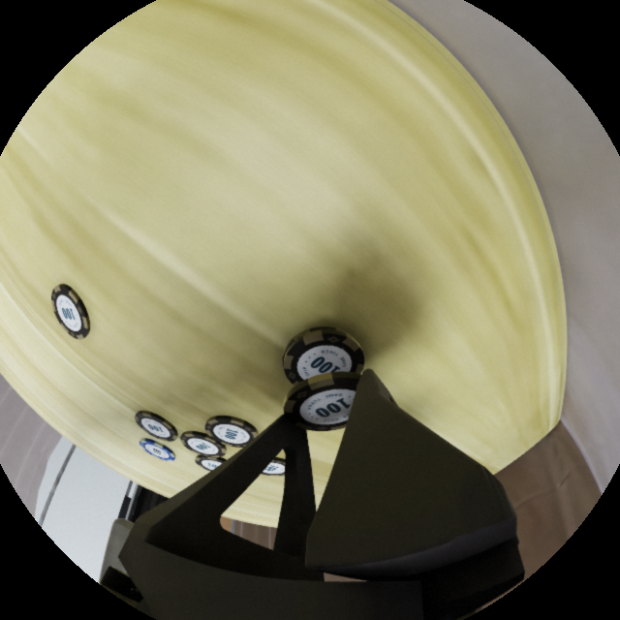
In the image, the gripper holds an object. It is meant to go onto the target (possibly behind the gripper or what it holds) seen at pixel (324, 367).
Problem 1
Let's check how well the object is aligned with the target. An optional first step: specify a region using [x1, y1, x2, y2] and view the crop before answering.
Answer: [250, 280, 430, 460]
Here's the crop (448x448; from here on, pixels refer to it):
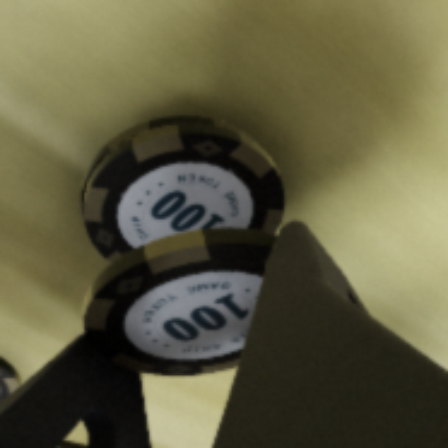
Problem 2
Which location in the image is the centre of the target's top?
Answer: (185, 216)
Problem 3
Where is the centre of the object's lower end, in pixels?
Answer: (202, 305)
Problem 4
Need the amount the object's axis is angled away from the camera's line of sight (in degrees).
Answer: 56.3°
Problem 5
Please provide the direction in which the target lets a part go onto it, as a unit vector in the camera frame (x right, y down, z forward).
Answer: [-0.04, -0.48, 0.88]
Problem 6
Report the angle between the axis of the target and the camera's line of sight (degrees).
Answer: 43.0°
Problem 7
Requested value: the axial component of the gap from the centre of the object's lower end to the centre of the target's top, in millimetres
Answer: 22.4 mm
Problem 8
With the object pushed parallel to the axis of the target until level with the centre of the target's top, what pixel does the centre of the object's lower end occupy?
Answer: (190, 217)
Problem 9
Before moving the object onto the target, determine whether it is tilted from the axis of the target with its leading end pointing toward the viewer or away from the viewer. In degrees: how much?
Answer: toward, 4.6°
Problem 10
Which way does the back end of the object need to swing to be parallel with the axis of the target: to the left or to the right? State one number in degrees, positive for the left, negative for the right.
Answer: 2.1
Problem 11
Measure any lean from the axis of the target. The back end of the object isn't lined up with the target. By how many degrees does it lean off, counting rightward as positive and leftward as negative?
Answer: +2.1°
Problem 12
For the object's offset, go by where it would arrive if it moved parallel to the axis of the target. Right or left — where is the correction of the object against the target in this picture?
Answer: Left
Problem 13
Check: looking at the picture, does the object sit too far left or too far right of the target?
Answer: Too far right
